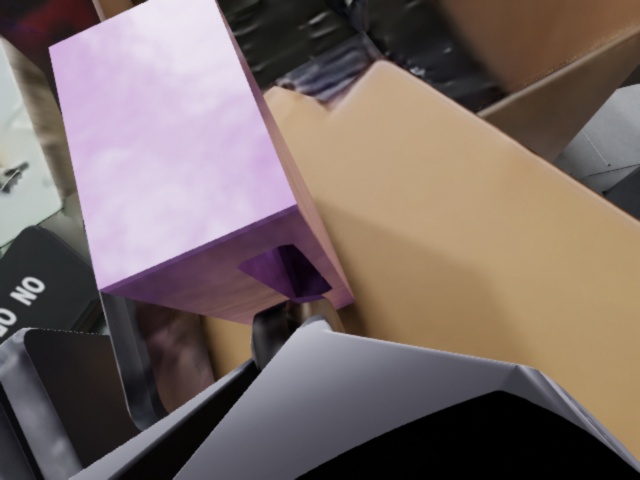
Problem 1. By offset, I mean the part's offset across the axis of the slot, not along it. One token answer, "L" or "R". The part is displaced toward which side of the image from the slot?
L
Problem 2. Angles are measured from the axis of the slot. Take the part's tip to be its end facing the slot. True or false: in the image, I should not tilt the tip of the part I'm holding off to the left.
True
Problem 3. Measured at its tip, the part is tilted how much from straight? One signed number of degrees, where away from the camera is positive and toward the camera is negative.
-9°
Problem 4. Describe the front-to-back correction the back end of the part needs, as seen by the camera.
Leaning toward the camera
